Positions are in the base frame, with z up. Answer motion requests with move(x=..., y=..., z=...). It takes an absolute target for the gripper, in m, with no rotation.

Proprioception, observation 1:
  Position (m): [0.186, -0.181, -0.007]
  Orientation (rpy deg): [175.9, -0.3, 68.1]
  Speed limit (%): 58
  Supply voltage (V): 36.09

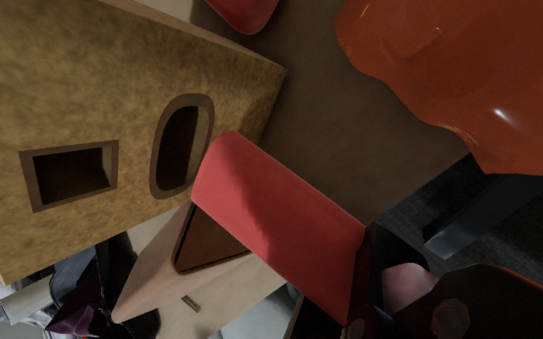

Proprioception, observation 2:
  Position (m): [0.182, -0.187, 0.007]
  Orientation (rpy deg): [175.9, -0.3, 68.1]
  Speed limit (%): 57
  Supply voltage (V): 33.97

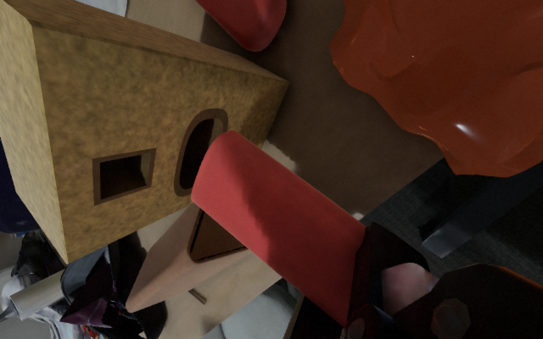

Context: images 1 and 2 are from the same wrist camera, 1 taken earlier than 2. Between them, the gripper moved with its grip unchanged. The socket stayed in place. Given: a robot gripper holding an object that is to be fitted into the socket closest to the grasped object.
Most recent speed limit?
57%
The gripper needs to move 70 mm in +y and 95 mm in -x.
move(x=0.087, y=-0.117, z=0.007)
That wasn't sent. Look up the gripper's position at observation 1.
[0.186, -0.181, -0.007]
